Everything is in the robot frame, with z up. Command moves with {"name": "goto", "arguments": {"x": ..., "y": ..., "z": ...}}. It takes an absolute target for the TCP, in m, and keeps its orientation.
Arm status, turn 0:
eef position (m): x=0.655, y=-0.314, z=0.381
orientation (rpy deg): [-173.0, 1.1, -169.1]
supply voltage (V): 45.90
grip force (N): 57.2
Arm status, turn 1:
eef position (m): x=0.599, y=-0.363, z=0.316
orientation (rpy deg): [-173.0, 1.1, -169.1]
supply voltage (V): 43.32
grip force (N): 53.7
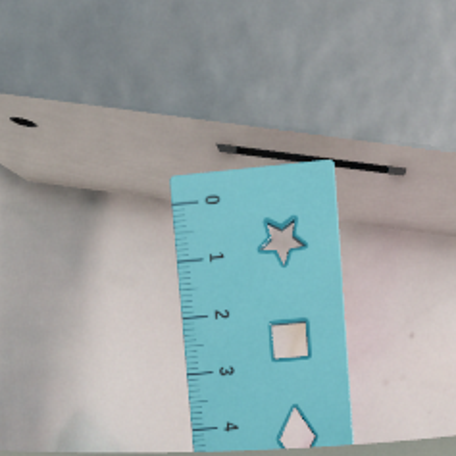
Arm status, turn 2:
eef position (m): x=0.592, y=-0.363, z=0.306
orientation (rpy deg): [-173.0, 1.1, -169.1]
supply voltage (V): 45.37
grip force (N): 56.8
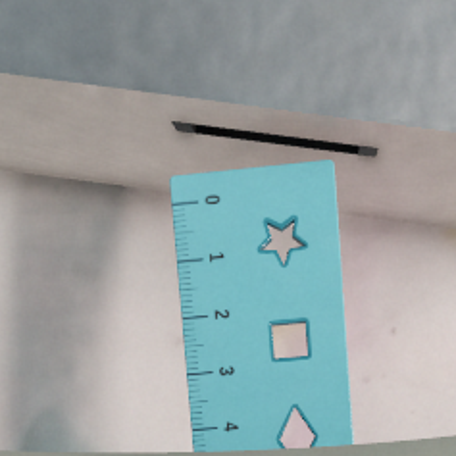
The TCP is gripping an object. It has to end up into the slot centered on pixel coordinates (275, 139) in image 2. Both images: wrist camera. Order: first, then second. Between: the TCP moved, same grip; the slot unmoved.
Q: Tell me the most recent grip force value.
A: 56.8 N
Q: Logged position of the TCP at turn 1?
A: x=0.599, y=-0.363, z=0.316
